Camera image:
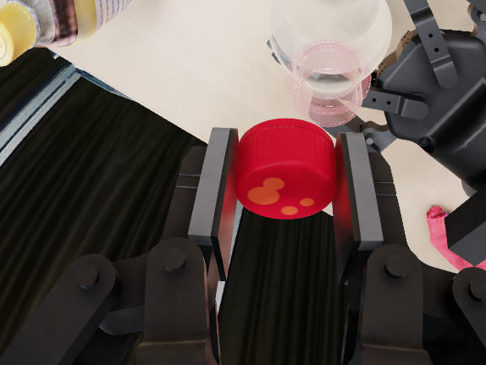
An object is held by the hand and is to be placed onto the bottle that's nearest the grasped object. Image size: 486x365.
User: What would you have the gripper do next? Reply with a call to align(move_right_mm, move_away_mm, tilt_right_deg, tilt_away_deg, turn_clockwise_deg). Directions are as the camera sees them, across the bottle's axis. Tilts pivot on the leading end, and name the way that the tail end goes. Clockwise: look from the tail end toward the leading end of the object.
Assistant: align(12.2, -2.9, -5, -10, 0)
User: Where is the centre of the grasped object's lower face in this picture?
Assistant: (286, 152)
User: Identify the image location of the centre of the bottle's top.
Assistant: (327, 99)
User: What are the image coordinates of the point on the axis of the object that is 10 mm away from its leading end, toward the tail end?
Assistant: (285, 178)
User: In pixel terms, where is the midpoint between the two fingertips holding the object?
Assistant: (286, 168)
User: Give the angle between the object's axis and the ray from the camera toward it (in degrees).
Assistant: 49.6
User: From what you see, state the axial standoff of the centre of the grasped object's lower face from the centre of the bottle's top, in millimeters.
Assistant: 27.6
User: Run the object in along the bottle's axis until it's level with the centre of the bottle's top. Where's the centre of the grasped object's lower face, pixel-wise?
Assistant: (292, 103)
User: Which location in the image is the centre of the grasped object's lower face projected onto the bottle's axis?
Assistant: (327, 147)
